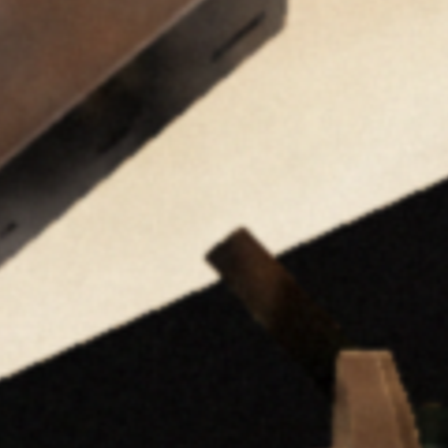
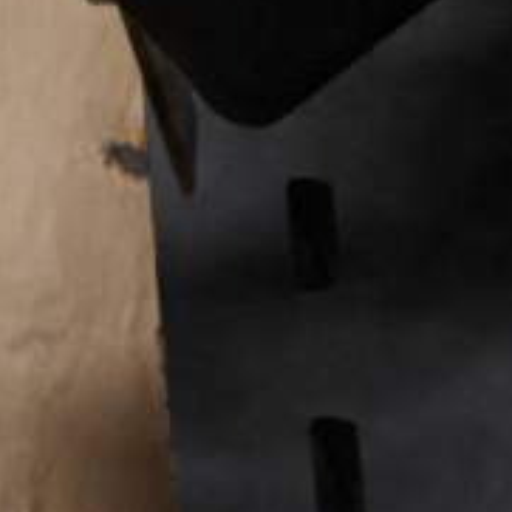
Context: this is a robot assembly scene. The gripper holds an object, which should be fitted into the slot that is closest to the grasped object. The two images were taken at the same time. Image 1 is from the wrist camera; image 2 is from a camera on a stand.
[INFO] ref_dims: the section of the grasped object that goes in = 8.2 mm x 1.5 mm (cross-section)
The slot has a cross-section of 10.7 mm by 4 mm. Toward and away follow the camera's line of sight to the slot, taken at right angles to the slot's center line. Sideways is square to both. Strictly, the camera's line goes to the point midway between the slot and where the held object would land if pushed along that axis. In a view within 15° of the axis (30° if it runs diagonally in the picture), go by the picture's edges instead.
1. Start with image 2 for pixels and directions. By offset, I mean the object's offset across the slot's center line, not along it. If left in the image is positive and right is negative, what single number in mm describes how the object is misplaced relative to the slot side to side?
+7 mm
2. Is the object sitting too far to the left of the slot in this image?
Yes
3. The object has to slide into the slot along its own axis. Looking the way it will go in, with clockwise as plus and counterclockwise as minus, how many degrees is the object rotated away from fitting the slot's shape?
+6°
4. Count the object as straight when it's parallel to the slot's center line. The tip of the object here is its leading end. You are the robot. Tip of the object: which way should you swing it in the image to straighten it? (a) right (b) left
a
